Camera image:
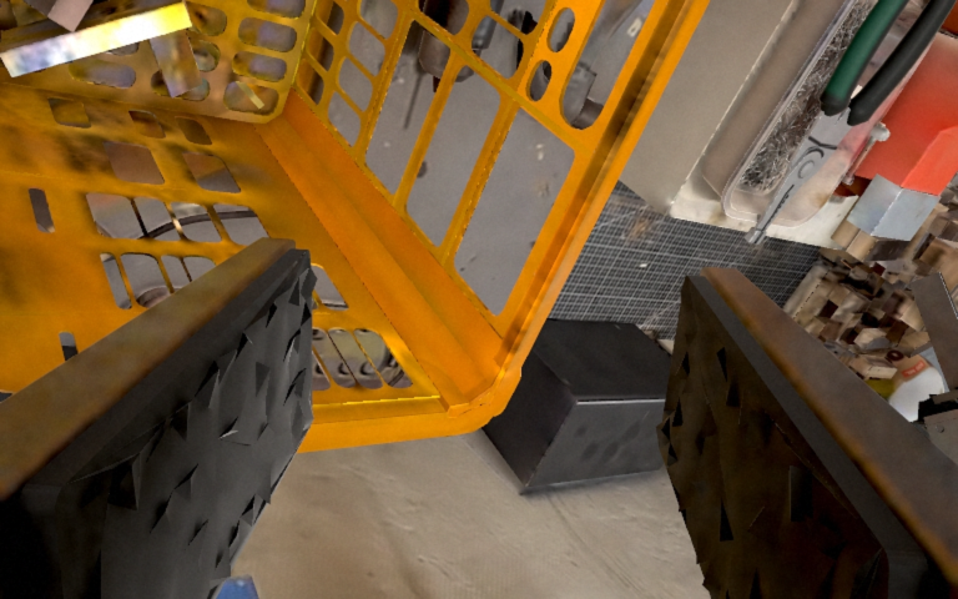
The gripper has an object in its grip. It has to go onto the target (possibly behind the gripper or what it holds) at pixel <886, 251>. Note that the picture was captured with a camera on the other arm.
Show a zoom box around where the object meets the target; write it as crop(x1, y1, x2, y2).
crop(798, 180, 958, 340)
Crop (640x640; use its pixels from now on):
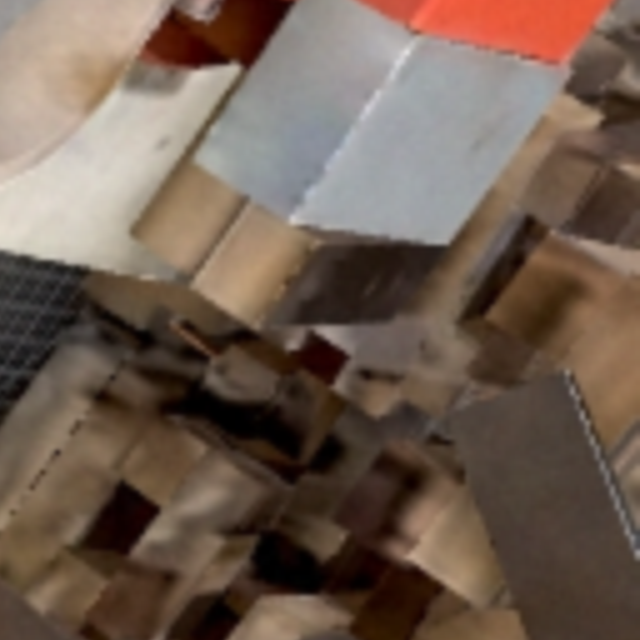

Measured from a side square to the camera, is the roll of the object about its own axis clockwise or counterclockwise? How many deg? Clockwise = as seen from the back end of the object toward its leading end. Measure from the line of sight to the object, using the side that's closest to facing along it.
9.1° counterclockwise

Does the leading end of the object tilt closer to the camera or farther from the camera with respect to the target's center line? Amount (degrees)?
1.1° closer

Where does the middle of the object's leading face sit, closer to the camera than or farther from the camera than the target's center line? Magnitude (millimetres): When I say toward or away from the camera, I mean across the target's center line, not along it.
Hard to tell from this view: somewhere between 2.0 mm closer and 9.0 mm farther. I'd look again from closer, or from another side.

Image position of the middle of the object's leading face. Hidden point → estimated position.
x=495, y=387

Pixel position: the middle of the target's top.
x=354, y=287

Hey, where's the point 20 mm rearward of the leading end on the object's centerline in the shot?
x=581, y=443

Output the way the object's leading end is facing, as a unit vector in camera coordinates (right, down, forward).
[-0.51, -0.58, 0.63]

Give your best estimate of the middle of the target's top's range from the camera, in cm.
75.0 cm

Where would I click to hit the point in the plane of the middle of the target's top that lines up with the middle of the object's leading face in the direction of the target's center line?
x=353, y=294
